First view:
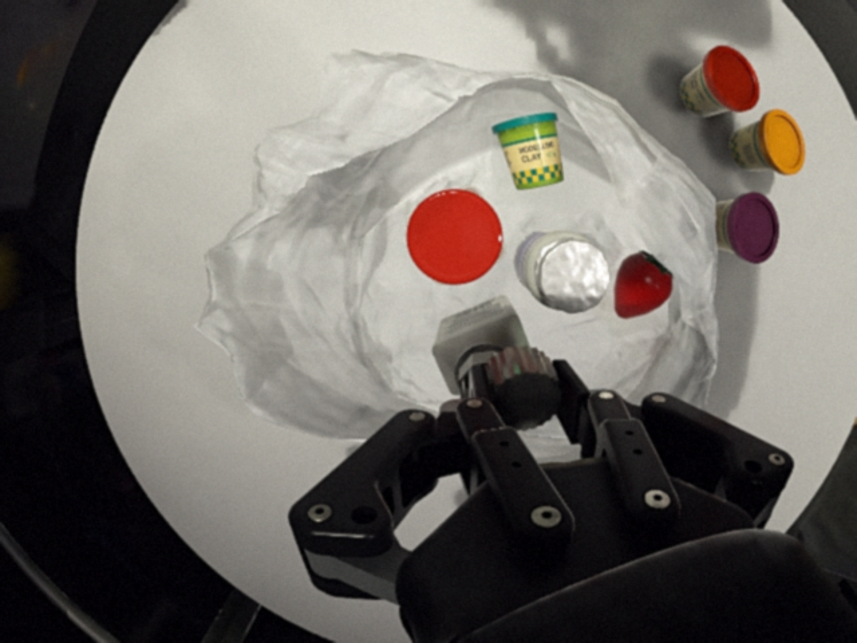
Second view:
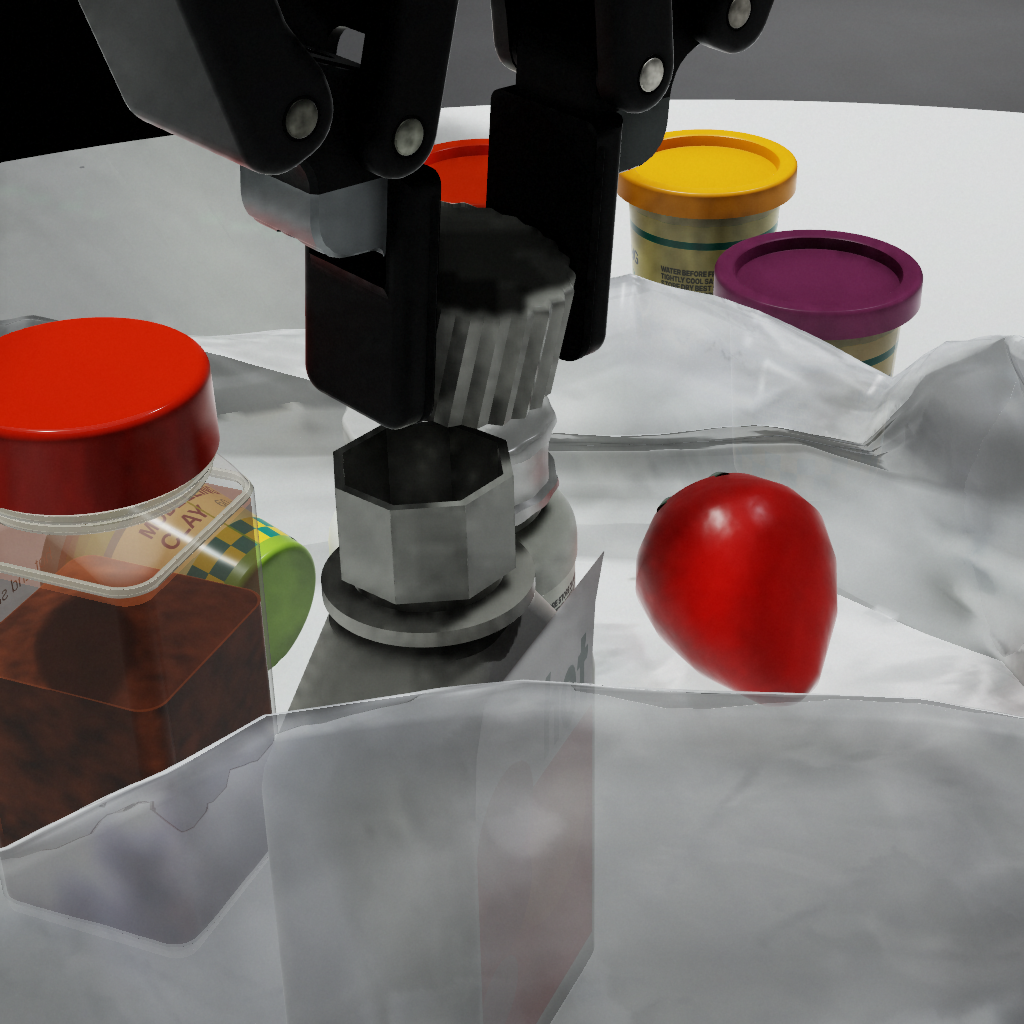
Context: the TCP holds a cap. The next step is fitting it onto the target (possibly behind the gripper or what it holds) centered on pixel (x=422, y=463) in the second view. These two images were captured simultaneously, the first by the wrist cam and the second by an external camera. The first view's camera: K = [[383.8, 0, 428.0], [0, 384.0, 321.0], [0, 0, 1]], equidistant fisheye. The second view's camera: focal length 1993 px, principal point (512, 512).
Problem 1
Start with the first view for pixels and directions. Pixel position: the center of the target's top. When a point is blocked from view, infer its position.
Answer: (487, 388)

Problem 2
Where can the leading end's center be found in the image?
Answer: (517, 376)

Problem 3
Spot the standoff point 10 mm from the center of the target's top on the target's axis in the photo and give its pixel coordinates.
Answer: (487, 397)

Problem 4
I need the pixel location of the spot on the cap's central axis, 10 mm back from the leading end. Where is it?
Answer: (521, 390)

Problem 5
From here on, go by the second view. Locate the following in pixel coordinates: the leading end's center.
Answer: (444, 363)

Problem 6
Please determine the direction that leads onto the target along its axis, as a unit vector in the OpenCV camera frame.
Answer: [0.02, 0.86, 0.51]

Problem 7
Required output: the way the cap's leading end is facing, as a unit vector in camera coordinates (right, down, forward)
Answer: [-0.19, 0.78, 0.60]

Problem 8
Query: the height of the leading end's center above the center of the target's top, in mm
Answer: 8 mm

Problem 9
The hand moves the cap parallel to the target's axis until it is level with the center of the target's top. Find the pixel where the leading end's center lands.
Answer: (446, 412)

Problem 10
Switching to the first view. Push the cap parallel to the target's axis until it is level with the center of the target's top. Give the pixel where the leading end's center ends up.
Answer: (515, 369)

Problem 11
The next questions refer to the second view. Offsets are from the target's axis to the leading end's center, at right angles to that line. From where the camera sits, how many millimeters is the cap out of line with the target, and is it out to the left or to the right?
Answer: 4 mm, to the right

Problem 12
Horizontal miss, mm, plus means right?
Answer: 4 mm

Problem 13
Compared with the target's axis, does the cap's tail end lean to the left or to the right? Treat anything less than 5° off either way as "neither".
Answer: right

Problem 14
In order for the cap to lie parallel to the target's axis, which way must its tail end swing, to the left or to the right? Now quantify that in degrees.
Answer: left, 12°

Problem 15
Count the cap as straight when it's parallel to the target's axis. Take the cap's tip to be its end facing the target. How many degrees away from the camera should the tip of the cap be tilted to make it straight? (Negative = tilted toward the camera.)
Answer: -7°

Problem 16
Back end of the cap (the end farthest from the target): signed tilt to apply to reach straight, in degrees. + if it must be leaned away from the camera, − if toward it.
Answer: 7°

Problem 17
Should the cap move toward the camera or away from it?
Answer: toward

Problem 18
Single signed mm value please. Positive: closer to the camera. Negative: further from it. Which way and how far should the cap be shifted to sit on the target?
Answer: 16
